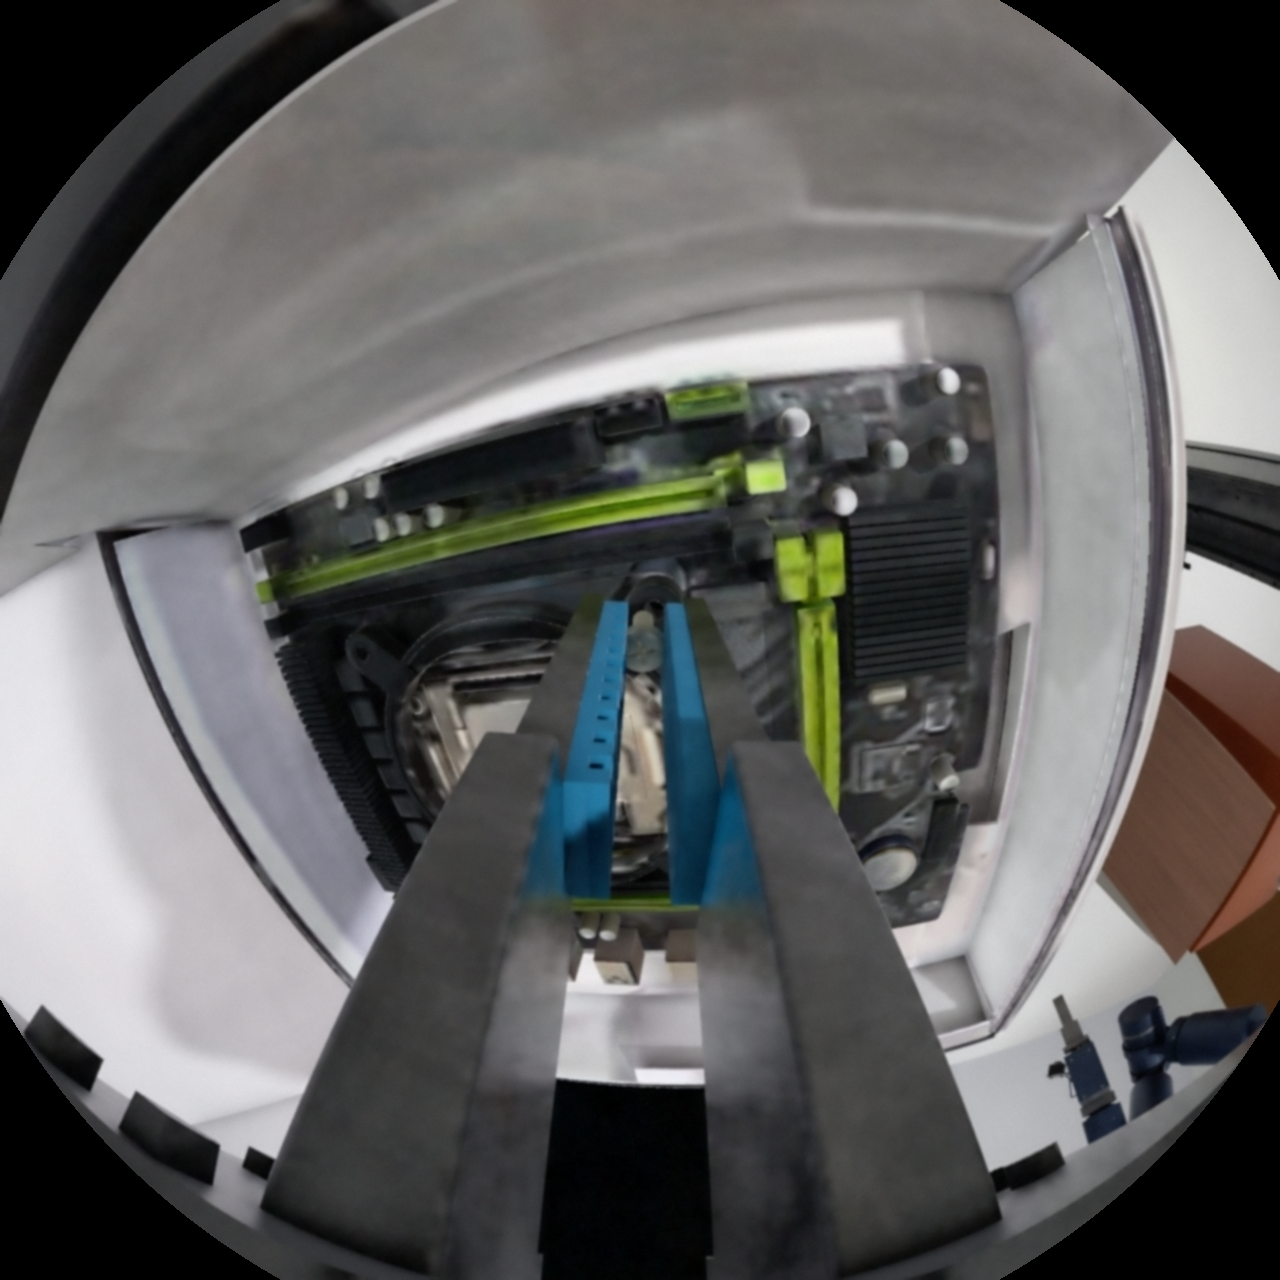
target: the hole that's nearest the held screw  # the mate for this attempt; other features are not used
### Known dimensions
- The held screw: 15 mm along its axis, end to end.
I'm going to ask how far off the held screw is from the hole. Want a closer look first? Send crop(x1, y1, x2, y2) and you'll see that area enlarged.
crop(600, 580, 700, 680)
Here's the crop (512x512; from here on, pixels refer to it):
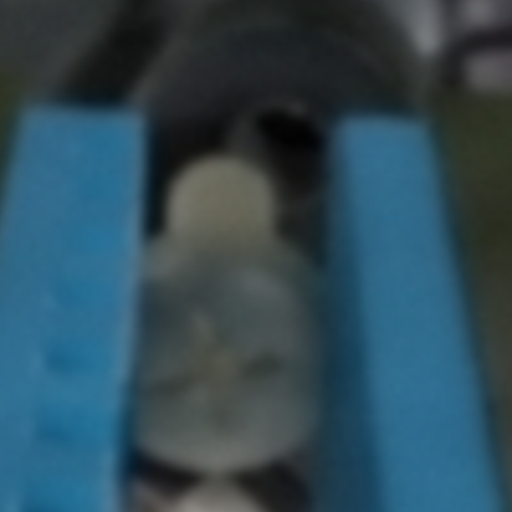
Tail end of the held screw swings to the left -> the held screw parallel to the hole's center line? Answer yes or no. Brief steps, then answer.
Leading end at (221, 201)
10 mm back along its center line: (218, 308)
If it were straight, that would be at (184, 296)
The difference has a component of 35.8 px to the right
At about 28.6 px/mm, that's 35.8 / 28.6 = 1.3 mm
Its tail end leans asin(1.3 / 10) = 7° that way, so its leading end points to the left
Answer: yes
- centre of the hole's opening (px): (279, 156)
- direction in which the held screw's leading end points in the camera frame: [0.02, -0.41, 0.91]
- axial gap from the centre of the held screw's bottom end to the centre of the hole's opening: 5.8 mm
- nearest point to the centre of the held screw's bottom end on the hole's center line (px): (263, 204)
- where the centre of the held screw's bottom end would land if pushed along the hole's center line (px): (239, 154)
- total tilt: 7 degrees
